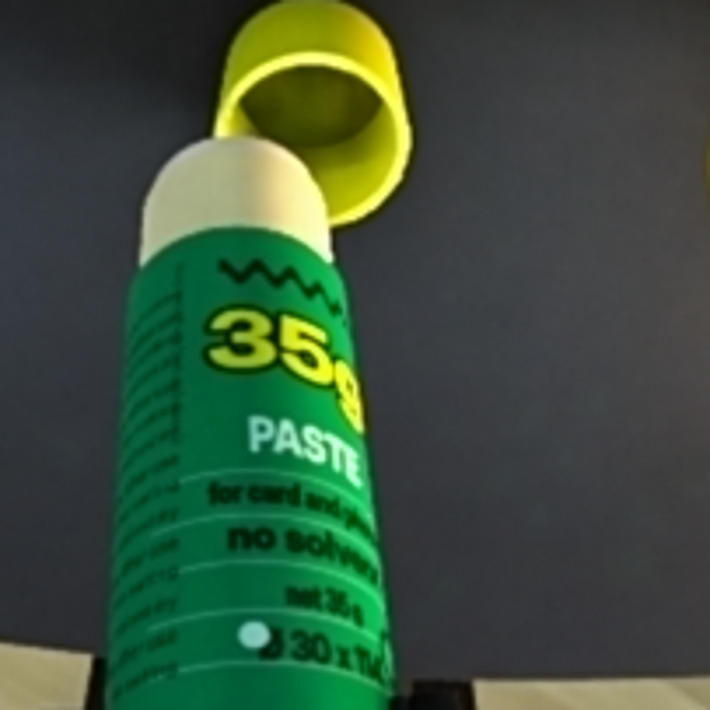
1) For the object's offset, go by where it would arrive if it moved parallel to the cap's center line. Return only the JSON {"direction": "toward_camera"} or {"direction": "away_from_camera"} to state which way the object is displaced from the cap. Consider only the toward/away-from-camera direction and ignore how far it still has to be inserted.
{"direction": "away_from_camera"}
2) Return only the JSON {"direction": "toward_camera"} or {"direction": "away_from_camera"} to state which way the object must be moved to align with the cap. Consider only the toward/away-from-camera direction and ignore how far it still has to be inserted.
{"direction": "toward_camera"}
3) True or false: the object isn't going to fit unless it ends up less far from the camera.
True
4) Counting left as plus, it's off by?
11.6 mm
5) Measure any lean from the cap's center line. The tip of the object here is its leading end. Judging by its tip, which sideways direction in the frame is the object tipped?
Left
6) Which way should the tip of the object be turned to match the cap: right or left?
Right
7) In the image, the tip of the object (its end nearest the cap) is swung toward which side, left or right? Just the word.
left
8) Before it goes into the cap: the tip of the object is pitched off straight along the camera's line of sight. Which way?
Toward the lens
